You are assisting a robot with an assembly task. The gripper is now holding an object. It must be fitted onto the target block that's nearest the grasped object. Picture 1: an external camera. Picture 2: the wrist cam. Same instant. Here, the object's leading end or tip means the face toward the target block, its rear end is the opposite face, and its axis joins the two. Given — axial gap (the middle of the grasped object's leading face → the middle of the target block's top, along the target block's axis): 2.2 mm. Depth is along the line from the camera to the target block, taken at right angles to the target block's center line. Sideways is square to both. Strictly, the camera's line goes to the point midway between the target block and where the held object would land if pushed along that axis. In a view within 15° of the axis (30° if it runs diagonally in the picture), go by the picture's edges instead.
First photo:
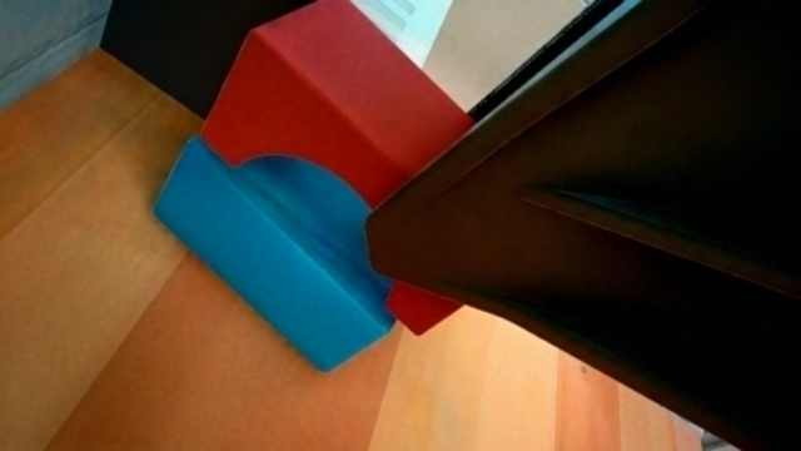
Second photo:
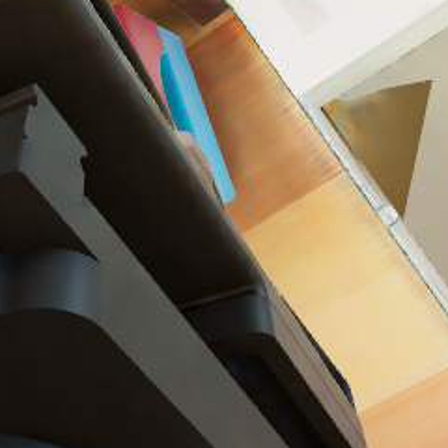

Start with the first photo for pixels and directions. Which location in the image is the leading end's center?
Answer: (345, 203)
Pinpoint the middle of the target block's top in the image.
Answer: (328, 202)
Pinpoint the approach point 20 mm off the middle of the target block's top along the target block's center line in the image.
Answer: (377, 149)
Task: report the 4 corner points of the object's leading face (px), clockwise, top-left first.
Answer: (196, 137), (283, 85), (464, 256), (417, 339)
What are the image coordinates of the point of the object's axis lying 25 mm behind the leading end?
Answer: (408, 133)
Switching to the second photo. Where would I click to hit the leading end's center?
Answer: (143, 136)
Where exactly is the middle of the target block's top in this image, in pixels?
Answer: (139, 128)
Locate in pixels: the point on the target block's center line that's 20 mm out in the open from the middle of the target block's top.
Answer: (115, 127)
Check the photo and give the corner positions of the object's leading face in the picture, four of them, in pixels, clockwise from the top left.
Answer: (68, 60), (155, 21), (228, 221), (131, 253)
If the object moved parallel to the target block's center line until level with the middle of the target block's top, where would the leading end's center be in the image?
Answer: (146, 136)
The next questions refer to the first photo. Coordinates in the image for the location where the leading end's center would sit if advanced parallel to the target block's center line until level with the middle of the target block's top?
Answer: (340, 208)
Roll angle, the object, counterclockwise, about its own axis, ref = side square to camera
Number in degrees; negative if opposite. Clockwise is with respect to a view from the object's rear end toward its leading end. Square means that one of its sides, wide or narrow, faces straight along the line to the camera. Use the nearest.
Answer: -1
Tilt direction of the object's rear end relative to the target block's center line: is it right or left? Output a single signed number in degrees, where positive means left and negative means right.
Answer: +1
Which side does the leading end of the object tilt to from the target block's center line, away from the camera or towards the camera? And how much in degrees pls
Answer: away, 1°
